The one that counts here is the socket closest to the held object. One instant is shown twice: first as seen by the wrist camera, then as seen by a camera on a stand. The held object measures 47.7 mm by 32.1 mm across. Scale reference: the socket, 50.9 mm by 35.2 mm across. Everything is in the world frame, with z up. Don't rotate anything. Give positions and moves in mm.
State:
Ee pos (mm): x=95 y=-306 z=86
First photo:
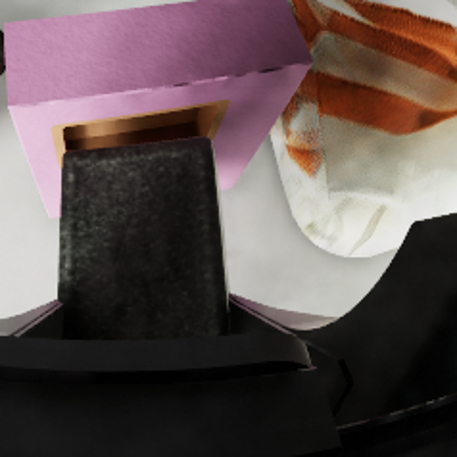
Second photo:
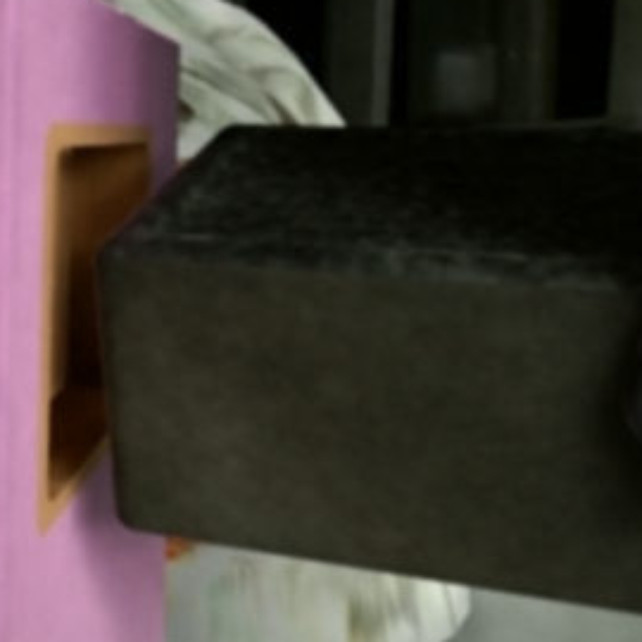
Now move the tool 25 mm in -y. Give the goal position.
x=95 y=-331 z=86
